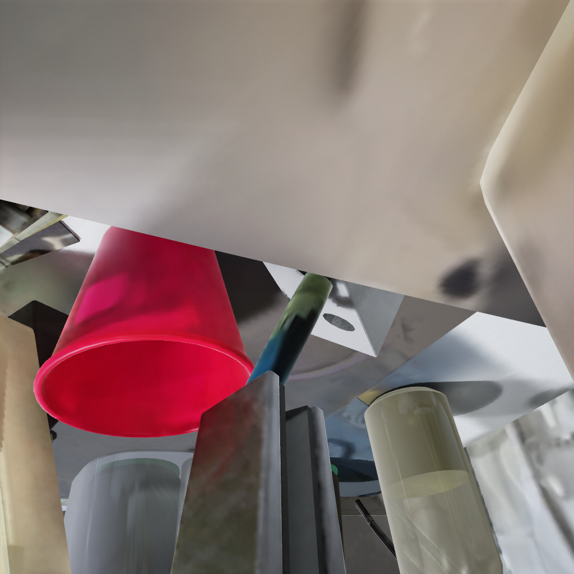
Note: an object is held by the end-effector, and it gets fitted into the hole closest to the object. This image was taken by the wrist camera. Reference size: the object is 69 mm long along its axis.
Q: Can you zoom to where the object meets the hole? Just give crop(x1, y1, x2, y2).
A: crop(250, 230, 420, 400)
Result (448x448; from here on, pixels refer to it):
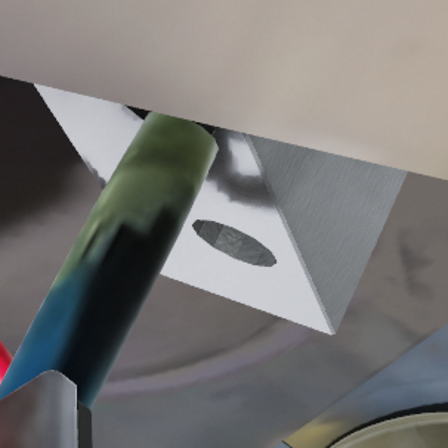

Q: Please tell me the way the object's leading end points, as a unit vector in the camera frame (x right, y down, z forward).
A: [0.44, -0.81, 0.39]

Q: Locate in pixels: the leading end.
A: (181, 133)

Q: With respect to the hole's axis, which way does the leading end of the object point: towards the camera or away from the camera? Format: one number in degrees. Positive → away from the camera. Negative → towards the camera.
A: 4

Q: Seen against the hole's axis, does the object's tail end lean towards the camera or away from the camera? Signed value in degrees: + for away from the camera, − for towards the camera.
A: -4

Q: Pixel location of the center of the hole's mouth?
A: (164, 110)

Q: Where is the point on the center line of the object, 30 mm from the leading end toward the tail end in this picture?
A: (69, 350)

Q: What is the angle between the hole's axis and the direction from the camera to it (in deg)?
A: 68°

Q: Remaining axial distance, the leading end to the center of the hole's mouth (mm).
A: 1.5 mm

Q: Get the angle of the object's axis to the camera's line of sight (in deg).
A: 65°
